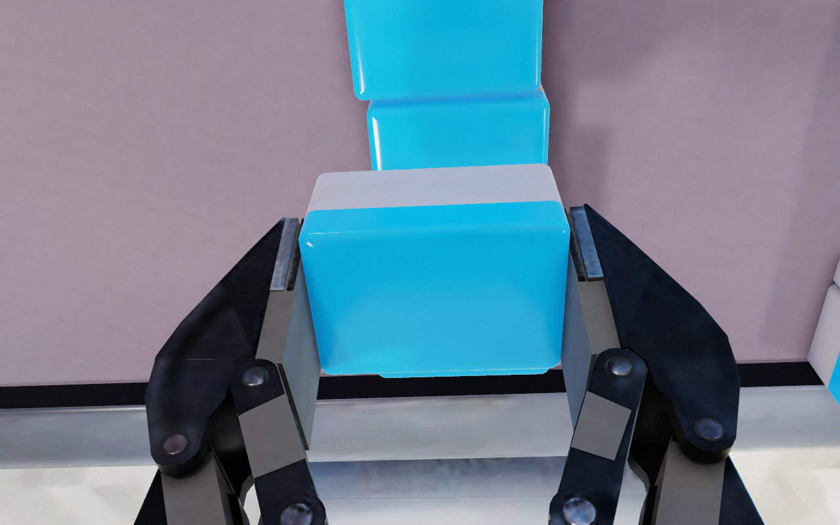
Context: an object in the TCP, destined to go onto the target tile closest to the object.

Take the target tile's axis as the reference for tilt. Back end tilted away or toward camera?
away
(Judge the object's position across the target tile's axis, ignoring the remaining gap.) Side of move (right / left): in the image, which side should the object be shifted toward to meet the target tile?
Right
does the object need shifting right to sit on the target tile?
yes
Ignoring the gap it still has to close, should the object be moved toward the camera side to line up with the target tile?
No
